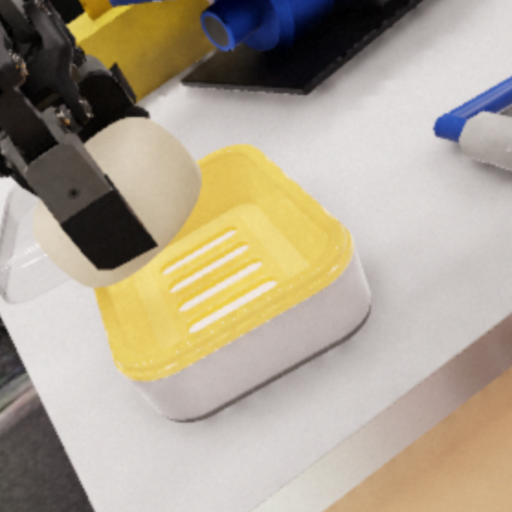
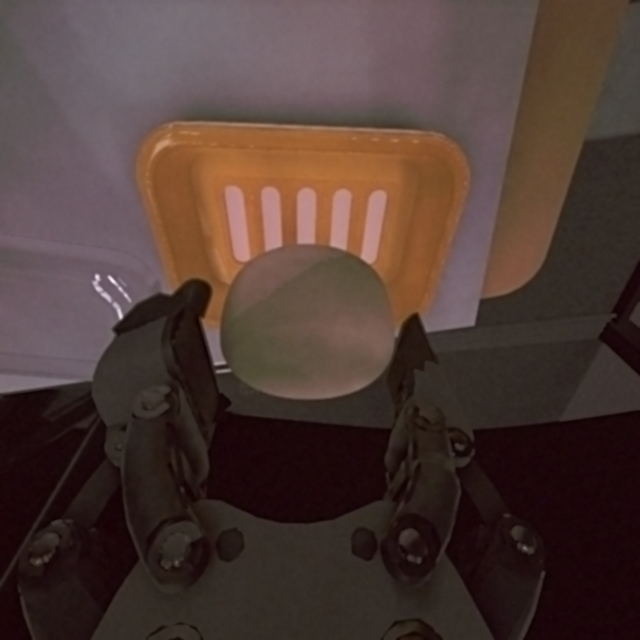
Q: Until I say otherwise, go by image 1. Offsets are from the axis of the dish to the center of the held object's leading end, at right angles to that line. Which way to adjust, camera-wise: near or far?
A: Far.

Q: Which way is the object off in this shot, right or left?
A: It's off to the left.

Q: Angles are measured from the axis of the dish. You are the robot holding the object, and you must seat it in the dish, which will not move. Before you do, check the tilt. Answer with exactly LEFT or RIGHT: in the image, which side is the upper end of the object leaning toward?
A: LEFT

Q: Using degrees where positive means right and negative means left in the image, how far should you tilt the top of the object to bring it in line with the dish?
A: 13°
